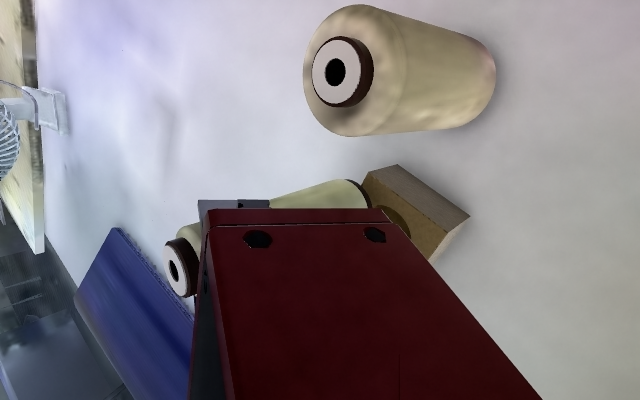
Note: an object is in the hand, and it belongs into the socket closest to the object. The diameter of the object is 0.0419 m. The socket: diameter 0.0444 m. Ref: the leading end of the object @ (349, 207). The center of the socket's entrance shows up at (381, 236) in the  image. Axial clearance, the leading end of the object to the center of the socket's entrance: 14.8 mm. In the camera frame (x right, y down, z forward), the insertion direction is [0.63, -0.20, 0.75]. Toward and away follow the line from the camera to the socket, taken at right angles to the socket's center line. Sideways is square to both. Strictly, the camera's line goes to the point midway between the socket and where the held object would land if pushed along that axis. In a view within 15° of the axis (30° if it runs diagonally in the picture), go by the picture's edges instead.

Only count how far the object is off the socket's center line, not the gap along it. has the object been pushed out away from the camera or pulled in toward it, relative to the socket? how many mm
pushed out away from the camera, 2.9 mm

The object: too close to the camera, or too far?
Too far

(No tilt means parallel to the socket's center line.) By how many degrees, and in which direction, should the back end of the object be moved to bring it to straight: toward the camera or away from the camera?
7°, toward the camera

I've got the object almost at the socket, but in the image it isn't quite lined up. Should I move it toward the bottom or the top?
bottom

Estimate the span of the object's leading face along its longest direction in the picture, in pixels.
58

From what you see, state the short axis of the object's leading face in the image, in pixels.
41

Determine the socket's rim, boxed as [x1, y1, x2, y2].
[354, 204, 411, 267]

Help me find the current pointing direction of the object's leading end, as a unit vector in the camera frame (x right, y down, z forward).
[0.72, -0.22, 0.66]

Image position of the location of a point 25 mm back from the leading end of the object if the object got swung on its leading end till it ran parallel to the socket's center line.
(326, 216)

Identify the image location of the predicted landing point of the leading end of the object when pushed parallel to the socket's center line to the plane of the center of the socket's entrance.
(361, 203)

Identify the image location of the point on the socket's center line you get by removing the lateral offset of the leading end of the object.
(370, 242)
